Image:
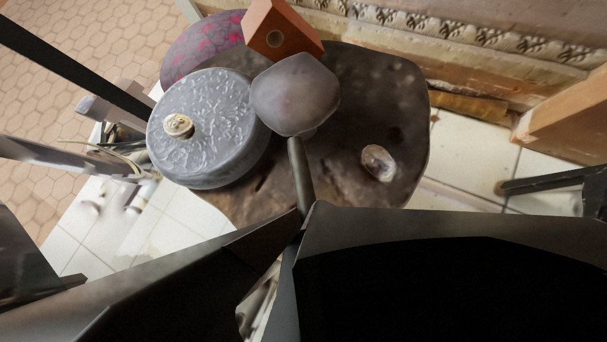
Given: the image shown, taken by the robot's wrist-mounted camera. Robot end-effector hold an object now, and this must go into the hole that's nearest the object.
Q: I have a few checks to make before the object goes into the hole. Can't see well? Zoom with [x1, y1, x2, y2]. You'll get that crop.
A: [160, 0, 410, 250]
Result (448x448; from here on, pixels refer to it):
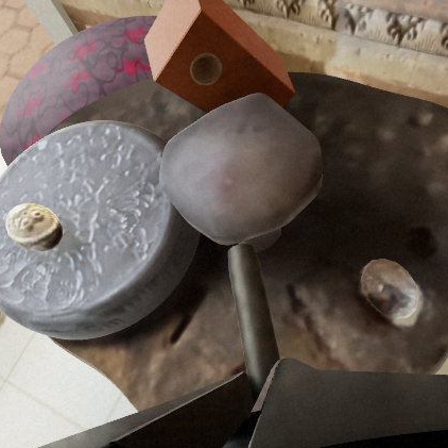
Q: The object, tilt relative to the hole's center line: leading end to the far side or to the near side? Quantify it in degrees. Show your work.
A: Leading end at [241, 251]
30 mm back along its center line: [259, 343]
If it were straight, that would be at [267, 342]
The difference has a component of 1.1 px to the near side
At about 0.69 px/mm, that's 1.1 / 0.69 = 1.6 mm
Its rear end leans asin(1.6 / 30) = 3° that way, so its leading end points to the far side
So: 3° to the far side
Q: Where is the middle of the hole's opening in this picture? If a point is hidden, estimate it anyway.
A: [206, 69]
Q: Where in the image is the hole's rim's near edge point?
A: [202, 55]
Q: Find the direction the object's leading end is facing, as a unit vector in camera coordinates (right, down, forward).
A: [-0.19, -0.92, 0.34]
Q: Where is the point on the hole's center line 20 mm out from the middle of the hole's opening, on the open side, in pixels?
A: [218, 109]
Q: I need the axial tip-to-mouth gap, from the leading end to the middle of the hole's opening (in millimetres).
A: 76.7
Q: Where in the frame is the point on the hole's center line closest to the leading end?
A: [260, 245]
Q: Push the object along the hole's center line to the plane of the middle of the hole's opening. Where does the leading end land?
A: [190, 74]
